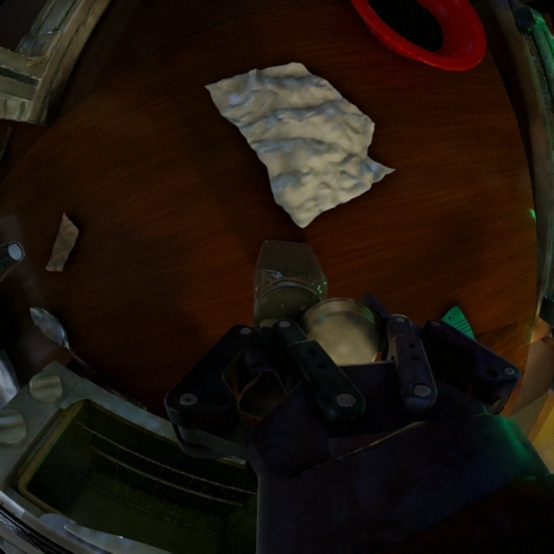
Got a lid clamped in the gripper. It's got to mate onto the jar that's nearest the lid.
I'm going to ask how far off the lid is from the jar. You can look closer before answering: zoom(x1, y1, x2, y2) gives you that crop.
zoom(180, 140, 470, 430)
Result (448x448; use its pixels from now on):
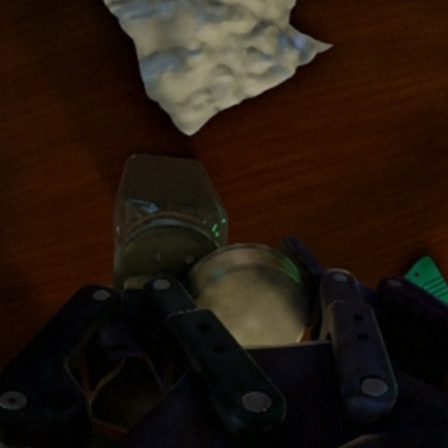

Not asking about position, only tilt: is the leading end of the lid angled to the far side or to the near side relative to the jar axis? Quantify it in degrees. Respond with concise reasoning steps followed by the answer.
Leading end at (243, 302)
10 mm back along its center line: (249, 319)
If it were straight, that would be at (249, 317)
The difference has a component of 1.8 px to the far side
At about 2.44 px/mm, that's 1.8 / 2.44 = 0.7 mm
Its rear end leans asin(0.7 / 10) = 4° that way, so its leading end points to the near side
=> 4° to the near side

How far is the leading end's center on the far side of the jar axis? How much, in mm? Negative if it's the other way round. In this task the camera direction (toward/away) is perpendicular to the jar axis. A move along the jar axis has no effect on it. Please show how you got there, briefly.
Leading end at (243, 302), jar at (172, 284)
Gap along the axis ≈ 2.5 mm
Pushed straight on, it lands at (241, 298)
Its miss has a component of 34.5 px to the far side
Scale that way ≈ 2.47 px/mm
Offset = 34.5 / 2.47 = 14.0 mm
=> 14.0
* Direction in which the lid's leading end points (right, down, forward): [0.00, -0.38, 0.93]
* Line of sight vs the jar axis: 28°
